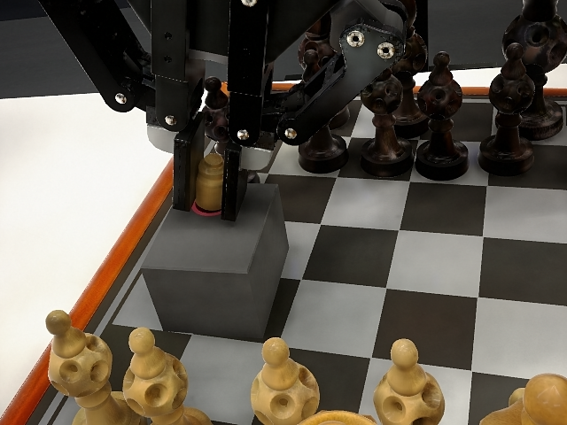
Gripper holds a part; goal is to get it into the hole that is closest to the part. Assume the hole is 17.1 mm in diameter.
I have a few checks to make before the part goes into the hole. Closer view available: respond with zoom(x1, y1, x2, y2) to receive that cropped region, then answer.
zoom(130, 110, 250, 230)
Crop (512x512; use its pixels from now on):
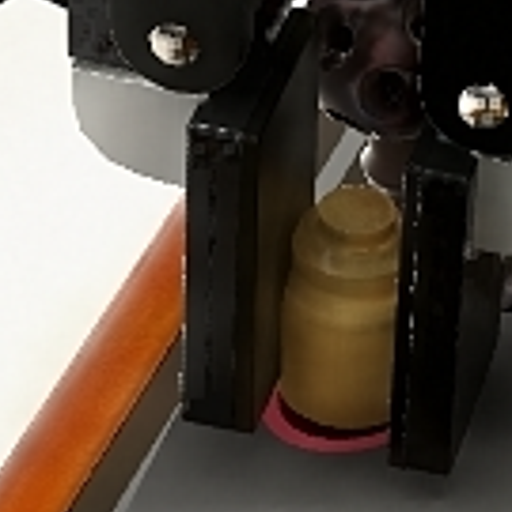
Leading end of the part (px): (347, 385)
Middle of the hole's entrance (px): (359, 386)
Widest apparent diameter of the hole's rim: 166 px
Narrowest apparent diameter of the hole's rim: 98 px
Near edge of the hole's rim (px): (371, 435)
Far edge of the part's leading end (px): (337, 339)
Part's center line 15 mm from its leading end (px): (353, 273)
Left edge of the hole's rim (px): (278, 406)
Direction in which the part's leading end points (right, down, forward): [-0.11, 0.73, 0.67]
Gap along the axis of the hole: 2.0 mm
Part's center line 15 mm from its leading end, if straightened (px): (317, 268)
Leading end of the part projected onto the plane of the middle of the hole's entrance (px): (351, 400)

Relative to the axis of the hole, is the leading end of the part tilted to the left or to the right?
Left

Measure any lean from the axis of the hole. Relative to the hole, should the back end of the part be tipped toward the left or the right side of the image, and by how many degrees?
Toward the left side, 13 degrees

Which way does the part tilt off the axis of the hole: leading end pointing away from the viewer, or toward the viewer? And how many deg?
7° away

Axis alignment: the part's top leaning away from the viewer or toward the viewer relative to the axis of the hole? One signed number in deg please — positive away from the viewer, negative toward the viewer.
-7

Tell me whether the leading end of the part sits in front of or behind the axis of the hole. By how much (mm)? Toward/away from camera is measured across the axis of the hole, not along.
2.0 mm in front

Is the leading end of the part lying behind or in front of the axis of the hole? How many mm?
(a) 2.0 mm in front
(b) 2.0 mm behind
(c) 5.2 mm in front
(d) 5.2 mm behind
a
